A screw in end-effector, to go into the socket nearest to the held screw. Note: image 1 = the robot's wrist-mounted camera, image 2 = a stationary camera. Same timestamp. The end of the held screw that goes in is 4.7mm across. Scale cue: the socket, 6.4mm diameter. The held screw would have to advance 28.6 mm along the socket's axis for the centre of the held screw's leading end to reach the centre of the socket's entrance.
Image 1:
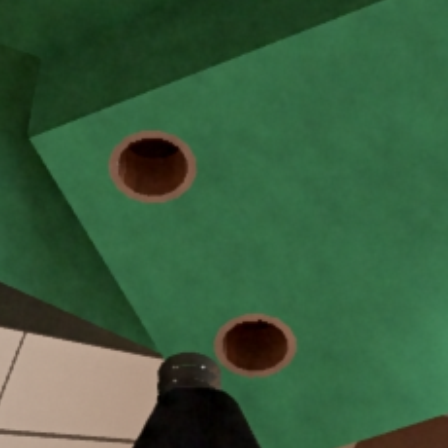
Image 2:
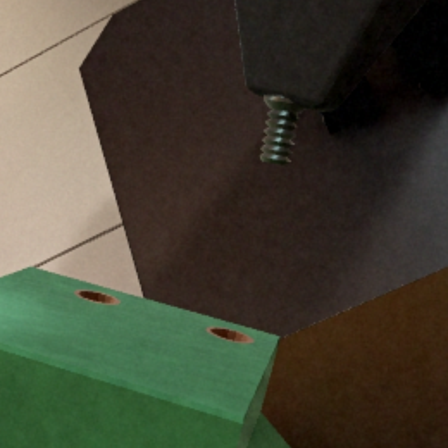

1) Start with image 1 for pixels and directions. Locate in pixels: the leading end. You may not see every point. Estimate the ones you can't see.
(189, 368)
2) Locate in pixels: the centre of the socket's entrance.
(152, 167)
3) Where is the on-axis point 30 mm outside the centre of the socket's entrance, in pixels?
(140, 401)
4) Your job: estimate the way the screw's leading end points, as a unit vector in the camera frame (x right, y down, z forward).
[0.04, -0.54, 0.84]
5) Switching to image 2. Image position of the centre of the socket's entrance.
(229, 334)
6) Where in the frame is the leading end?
(273, 163)
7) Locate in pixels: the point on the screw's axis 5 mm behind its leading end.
(280, 130)
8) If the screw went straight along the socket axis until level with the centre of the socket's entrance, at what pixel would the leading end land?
(228, 340)
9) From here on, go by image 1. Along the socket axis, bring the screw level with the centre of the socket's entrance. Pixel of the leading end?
(192, 148)
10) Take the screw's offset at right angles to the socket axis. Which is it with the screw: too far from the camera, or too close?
Too close to the camera, 2.2 mm.
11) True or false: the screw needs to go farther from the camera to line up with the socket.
True
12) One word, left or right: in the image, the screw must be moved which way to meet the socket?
left
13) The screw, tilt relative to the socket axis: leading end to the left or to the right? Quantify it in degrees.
0 deg
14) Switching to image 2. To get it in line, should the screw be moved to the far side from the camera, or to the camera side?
To the far side from the camera, 4.2 mm.
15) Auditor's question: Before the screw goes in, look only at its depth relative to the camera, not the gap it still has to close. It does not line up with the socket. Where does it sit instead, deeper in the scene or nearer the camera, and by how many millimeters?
Nearer the camera, 4.2 mm
